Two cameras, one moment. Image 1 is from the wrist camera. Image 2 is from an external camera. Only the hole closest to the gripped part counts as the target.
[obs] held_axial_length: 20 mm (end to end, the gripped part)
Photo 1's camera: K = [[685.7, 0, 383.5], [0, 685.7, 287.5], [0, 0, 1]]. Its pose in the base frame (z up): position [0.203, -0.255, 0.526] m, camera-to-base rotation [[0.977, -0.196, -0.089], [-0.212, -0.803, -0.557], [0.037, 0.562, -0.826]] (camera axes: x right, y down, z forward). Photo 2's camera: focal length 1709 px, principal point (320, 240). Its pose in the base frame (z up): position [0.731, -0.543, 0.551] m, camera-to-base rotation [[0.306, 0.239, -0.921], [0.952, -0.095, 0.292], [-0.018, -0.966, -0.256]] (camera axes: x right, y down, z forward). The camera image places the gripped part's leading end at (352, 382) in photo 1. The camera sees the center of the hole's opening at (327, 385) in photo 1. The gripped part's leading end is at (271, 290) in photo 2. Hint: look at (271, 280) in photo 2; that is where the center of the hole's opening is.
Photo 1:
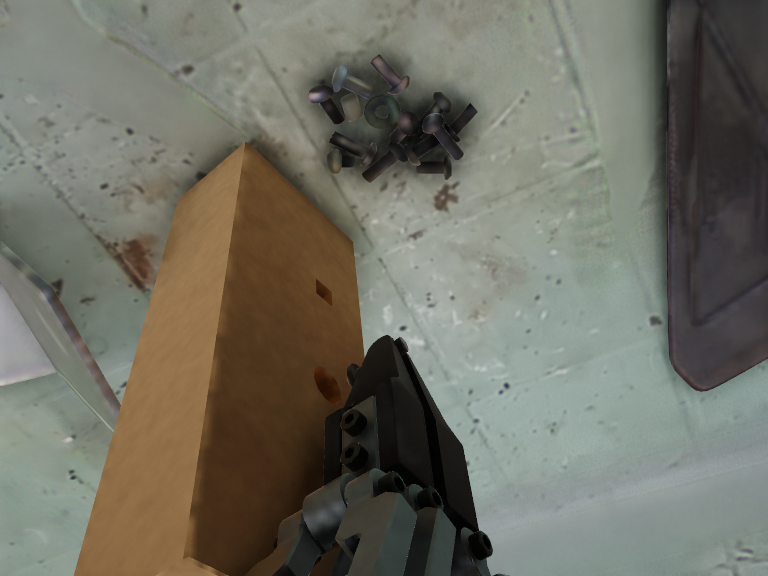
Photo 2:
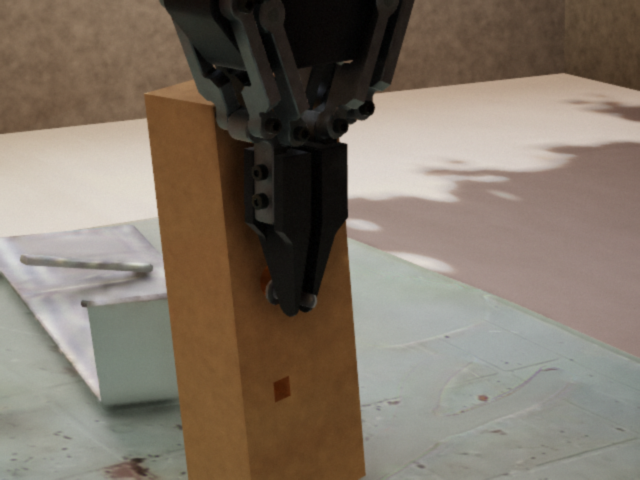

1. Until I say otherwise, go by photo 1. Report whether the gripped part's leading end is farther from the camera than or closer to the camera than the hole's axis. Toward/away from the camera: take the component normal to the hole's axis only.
Farther
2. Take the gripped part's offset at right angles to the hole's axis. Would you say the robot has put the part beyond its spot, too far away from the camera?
Yes
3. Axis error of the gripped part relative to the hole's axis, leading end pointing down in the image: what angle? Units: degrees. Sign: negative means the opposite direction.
-0.2
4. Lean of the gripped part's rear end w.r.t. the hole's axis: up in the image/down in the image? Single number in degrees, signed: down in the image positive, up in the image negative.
+0.2
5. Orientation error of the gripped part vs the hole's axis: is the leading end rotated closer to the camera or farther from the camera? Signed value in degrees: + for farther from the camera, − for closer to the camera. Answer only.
0.0
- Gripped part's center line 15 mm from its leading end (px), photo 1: (393, 356)
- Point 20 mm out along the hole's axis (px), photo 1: (382, 349)
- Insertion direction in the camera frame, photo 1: [-0.77, 0.54, 0.33]
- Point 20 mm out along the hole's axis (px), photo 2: (310, 291)
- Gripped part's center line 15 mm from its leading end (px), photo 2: (300, 298)
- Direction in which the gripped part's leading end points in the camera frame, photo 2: [-0.70, -0.17, 0.69]
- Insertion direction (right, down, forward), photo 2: [-0.70, -0.17, 0.69]
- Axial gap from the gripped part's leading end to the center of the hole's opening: 5 mm
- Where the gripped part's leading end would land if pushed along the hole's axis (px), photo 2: (261, 287)
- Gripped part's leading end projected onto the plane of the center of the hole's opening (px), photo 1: (339, 390)
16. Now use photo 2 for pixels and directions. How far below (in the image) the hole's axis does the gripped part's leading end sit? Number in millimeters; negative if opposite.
+3
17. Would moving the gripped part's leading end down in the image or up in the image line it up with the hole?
Up
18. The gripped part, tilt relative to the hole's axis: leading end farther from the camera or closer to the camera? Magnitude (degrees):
Farther, 0.2 degrees
